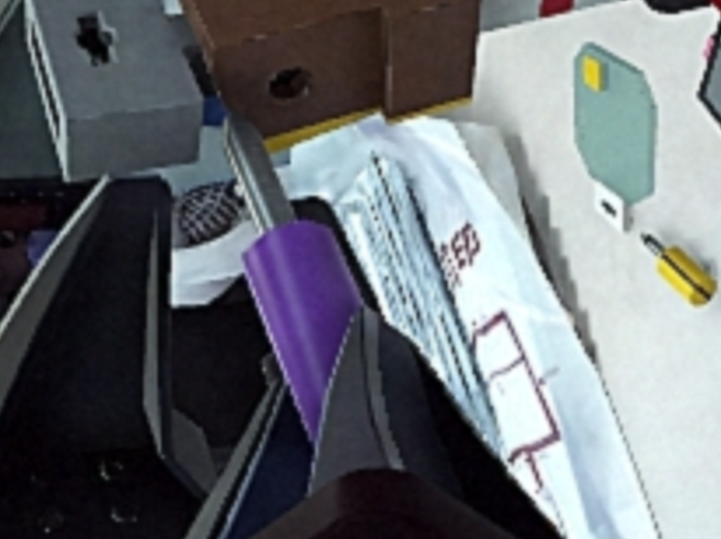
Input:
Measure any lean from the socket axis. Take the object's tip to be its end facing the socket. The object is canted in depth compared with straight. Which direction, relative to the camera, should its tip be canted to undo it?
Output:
Away from the camera

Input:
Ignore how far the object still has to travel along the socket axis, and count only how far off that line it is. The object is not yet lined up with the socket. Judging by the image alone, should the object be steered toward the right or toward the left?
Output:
Toward the right
